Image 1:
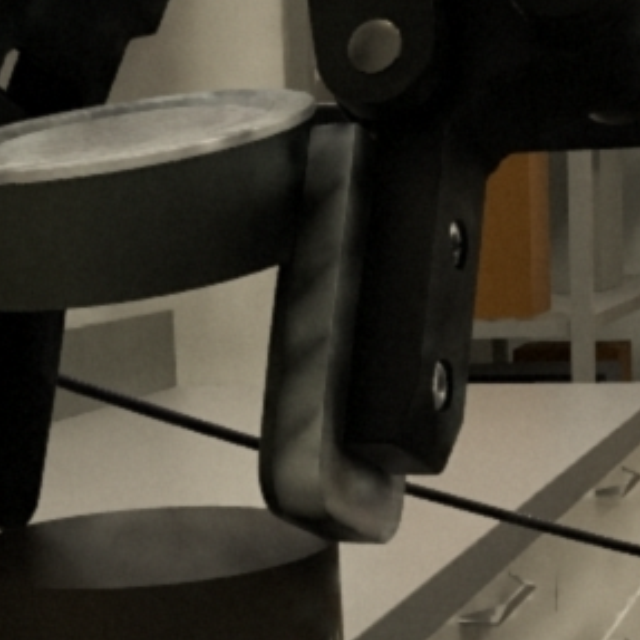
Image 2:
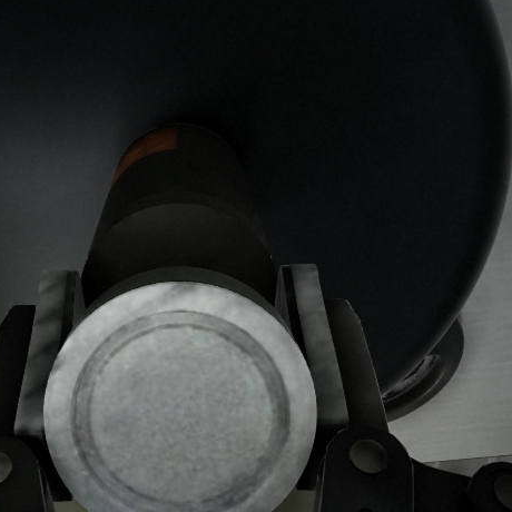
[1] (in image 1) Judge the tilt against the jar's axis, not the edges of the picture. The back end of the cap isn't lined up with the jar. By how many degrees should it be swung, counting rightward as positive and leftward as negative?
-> +6°

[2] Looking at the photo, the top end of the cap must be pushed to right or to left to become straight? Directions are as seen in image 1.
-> right

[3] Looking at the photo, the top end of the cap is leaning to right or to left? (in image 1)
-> left

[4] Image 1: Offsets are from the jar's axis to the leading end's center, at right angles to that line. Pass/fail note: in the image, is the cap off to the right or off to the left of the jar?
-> Off to the right

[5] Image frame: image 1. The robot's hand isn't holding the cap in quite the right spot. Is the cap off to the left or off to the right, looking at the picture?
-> It's off to the right.

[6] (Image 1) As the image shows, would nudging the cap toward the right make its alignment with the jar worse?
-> Yes

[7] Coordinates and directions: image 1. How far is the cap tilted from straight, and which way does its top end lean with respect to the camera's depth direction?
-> 10 degrees, top end toward the camera

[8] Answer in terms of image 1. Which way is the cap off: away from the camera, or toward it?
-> away

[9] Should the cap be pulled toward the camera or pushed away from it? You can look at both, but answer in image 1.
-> pulled

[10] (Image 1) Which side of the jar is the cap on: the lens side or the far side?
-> the far side
